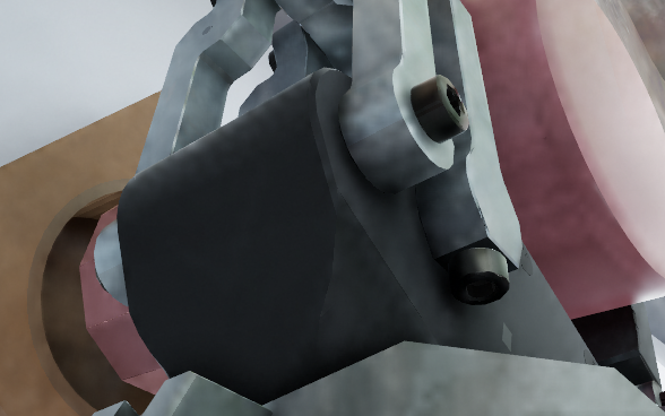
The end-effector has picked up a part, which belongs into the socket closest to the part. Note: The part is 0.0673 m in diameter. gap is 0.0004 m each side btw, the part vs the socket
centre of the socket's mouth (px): [153, 301]
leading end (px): [179, 289]
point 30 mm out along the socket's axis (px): [225, 278]
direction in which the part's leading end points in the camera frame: [-0.79, 0.35, 0.51]
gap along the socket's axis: 11.0 mm
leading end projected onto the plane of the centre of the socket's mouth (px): [154, 297]

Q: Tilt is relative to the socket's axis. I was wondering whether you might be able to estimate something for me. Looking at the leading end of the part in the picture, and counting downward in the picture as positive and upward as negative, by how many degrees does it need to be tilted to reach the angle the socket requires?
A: -2°

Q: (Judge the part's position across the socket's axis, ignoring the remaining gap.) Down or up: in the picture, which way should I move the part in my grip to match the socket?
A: down

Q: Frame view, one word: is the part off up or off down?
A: up

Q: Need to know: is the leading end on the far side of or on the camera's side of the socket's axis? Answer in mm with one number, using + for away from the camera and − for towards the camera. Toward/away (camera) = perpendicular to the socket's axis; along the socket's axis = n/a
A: +0.4

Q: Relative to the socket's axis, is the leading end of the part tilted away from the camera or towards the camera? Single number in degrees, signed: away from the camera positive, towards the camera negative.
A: +1
